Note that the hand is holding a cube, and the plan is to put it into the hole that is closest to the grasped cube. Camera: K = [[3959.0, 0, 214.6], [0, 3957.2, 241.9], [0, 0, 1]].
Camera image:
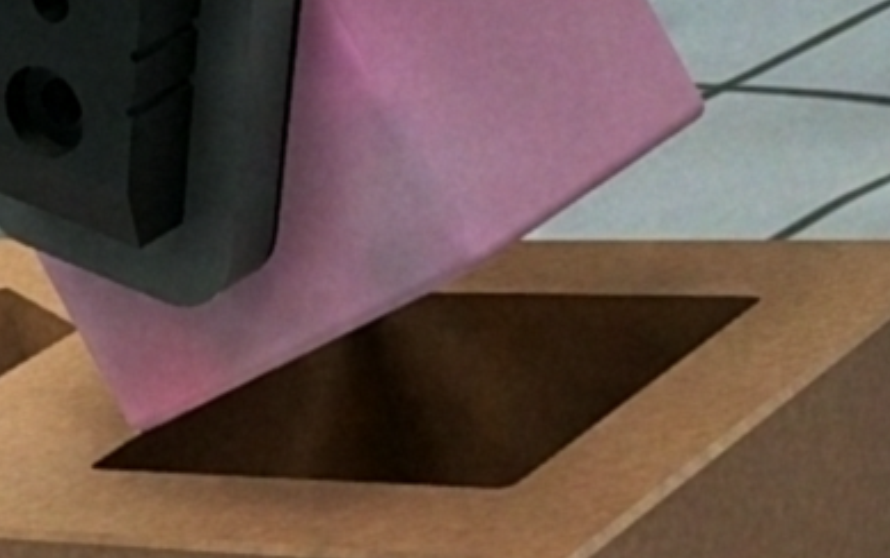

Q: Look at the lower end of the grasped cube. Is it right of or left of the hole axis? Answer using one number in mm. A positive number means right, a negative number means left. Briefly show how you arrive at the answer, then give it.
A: Lower end at (424,273), hole at (428,381)
Gap along the axis ≈ 8.4 mm
Pushed straight in, it lands at (448,381)
Its miss has a component of 19.6 px right
Scale that way ≈ 13.82 px/mm
Offset = 19.6 / 13.82 = 1.4 mm
Final answer: 1.4
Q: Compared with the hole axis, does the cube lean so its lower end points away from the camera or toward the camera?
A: Toward
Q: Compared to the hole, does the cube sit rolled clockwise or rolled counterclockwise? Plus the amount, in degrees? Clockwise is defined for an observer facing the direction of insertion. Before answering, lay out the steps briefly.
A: Across its lower end, its midline runs from (259,355) to (604,185)
Matched to the hole, that would run from (263,352) to (599,188)
So it's rolled about 2° counterclockwise
Final answer: 2° counterclockwise
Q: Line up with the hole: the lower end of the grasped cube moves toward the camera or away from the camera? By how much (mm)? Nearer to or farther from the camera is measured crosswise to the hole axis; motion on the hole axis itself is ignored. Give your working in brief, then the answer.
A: Lower end at (424,273), hole at (428,381)
Gap along the axis ≈ 8.4 mm
Pushed straight in, it lands at (448,381)
Its miss has a component of 4.5 px toward the camera
Scale that way ≈ 4.42 px/mm
Offset = 4.5 / 4.42 = 1.0 mm
Final answer: 1.0 mm away
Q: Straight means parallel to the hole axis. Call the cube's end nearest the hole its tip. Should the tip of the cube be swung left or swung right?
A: It should be swung left.
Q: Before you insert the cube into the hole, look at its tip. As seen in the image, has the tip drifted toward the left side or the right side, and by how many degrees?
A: The right side, 17 degrees
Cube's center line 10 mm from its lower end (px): (356,152)
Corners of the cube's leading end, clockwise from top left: (129,440), (378,277), (717,108), (478,269)
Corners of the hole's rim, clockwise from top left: (83,469), (360,290), (769,295), (509,489)
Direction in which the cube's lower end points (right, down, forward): [0.49, 0.87, 0.03]
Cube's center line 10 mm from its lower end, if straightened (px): (395,142)
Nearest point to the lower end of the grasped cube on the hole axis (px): (404,274)
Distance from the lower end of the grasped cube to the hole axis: 1.7 mm
